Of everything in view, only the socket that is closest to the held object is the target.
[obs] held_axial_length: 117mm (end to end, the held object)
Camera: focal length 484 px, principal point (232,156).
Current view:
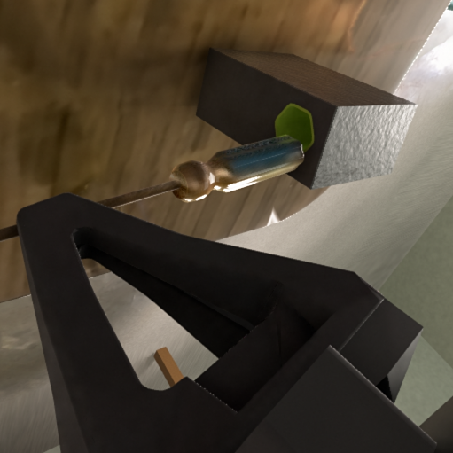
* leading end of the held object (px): (294,151)
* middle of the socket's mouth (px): (293,131)
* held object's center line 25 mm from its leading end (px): (249,164)
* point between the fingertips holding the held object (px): (47,208)
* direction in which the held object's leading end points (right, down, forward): [0.72, -0.19, 0.67]
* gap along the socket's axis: 2 mm
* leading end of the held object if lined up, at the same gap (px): (290,131)
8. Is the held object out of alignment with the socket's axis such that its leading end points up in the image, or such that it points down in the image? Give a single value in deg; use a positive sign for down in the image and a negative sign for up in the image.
-6.2
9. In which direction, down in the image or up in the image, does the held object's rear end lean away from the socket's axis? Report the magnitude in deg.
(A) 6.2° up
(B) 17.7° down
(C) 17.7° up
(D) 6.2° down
D
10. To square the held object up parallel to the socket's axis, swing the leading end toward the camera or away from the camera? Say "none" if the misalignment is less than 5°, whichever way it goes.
none
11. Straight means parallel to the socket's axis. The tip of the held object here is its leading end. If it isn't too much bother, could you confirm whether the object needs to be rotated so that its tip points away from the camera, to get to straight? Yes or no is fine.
No
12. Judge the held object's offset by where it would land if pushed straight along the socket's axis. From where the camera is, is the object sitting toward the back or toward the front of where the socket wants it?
front
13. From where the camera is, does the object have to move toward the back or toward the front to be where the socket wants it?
back
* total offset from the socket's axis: 8 mm
